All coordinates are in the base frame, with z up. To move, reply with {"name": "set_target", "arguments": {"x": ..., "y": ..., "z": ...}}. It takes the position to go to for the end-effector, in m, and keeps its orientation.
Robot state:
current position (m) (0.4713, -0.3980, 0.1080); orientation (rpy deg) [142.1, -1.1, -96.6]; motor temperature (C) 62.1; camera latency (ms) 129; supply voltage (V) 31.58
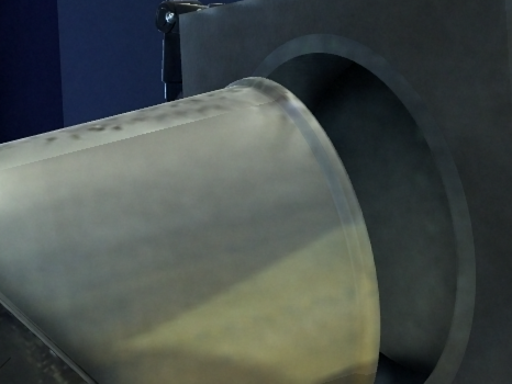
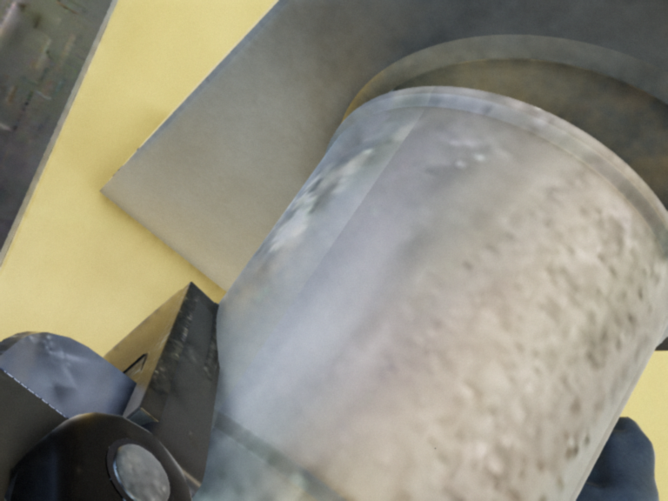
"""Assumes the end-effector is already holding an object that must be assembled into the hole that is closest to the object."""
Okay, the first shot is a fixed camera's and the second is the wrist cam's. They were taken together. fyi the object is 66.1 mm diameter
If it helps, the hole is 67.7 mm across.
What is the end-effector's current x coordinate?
0.4713

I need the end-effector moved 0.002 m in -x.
{"name": "set_target", "arguments": {"x": 0.4693, "y": -0.3980, "z": 0.1080}}
